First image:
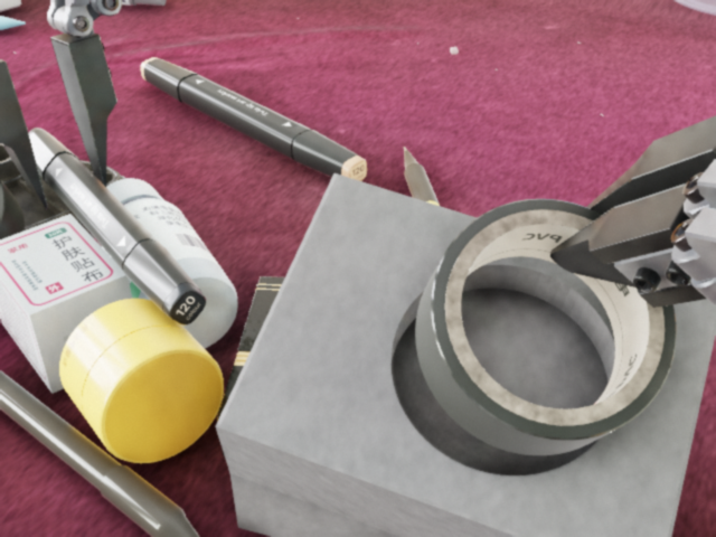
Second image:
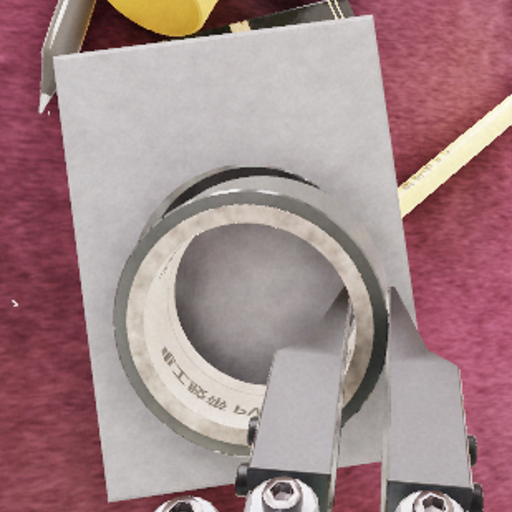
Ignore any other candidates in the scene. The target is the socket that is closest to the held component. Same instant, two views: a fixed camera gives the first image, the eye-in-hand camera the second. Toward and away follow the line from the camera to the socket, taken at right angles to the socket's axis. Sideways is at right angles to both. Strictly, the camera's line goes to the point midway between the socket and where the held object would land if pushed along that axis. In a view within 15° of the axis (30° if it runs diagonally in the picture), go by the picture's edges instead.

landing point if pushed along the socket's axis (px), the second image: (268, 292)
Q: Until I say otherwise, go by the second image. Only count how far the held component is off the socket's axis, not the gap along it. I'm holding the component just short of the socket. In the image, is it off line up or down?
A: down
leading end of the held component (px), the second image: (265, 296)
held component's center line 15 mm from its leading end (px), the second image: (254, 317)
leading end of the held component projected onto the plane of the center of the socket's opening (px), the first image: (524, 353)
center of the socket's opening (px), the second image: (248, 280)
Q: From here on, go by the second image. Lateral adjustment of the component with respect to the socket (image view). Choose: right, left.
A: Left
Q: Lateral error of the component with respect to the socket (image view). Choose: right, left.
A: Right
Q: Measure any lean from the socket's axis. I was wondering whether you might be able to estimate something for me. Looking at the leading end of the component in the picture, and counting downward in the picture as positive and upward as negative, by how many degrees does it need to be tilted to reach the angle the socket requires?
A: +10.1°
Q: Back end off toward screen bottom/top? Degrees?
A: Toward screen bottom, 10.1°
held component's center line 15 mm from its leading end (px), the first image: (547, 322)
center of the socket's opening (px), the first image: (505, 364)
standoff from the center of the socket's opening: 8 mm
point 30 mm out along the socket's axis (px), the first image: (524, 309)
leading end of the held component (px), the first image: (529, 339)
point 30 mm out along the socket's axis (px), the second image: (234, 295)
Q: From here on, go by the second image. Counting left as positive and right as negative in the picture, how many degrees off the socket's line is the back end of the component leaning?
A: 5.4°
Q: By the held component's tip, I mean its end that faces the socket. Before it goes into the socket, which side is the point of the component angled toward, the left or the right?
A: It's angled toward the right.
